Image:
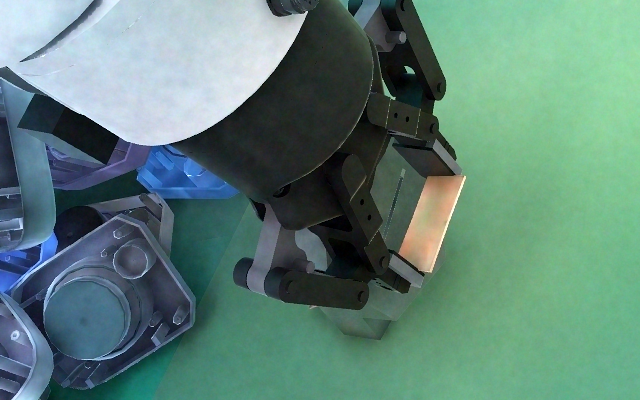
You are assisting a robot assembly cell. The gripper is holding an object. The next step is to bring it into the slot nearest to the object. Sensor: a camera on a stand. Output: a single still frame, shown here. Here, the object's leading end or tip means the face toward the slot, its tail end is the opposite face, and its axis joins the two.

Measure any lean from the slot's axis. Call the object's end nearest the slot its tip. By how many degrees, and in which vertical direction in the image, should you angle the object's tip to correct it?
3° down
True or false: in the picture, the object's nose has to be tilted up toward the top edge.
False
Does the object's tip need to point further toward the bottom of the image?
Yes
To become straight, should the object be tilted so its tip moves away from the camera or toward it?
It should be tilted so its tip moves toward the camera.
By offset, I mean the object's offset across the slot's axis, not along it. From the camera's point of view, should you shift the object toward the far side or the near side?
The far side
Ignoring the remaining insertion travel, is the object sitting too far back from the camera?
No.
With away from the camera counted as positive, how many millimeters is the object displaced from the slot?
-4.2 mm
